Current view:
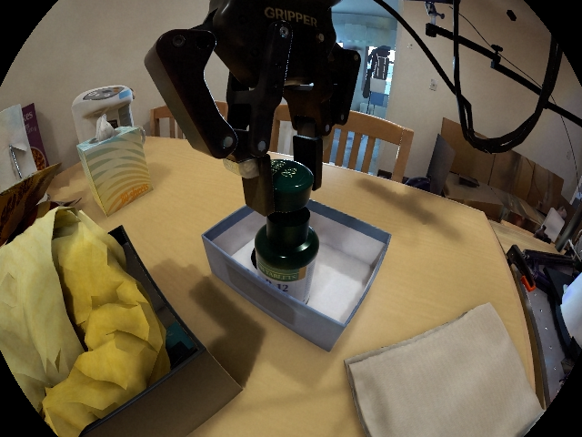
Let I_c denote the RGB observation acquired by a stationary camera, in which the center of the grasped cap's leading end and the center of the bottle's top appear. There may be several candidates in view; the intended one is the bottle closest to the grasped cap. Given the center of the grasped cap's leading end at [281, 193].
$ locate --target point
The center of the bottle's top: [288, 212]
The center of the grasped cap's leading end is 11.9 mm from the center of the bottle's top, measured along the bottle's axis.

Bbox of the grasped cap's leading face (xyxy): [252, 178, 309, 213]
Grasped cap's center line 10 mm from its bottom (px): [282, 182]
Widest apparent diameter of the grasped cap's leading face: 57 px
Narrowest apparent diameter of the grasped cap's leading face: 34 px
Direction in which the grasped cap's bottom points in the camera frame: [-0.12, 0.73, 0.68]
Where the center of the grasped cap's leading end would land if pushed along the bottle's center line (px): [280, 208]
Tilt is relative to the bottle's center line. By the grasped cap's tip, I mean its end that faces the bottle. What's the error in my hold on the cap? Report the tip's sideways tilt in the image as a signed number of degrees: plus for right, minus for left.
-4.4°
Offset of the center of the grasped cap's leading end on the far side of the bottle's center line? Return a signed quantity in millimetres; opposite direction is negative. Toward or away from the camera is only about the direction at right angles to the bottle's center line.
5.6
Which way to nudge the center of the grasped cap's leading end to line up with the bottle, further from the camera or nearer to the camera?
Nearer
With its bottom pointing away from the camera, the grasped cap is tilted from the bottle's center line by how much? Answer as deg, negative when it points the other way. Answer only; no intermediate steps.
6.0
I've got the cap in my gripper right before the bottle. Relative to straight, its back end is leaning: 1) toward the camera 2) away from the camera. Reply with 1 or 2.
1
